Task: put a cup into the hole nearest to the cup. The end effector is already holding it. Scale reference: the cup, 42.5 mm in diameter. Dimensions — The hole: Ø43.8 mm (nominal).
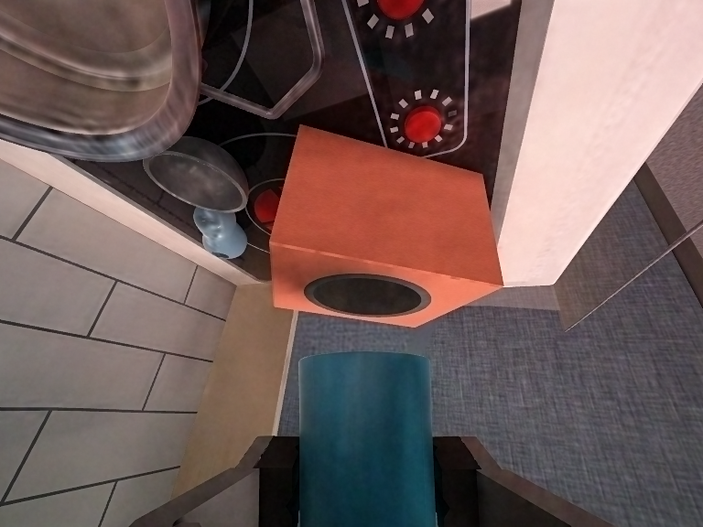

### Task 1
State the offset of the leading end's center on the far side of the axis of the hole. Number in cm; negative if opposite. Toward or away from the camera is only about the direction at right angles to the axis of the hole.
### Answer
-1.07
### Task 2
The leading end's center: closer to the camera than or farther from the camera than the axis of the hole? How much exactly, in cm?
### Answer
closer, 1.07 cm
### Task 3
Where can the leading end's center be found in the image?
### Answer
(363, 362)
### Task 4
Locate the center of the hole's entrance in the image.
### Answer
(366, 299)
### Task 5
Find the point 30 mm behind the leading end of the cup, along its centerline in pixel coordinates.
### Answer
(366, 476)
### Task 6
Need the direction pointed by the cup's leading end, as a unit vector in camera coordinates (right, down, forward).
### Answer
[0.00, -0.88, 0.47]
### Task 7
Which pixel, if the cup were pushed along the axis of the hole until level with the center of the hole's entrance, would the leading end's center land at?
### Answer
(367, 290)
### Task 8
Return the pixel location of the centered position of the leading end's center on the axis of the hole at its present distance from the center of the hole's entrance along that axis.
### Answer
(362, 365)
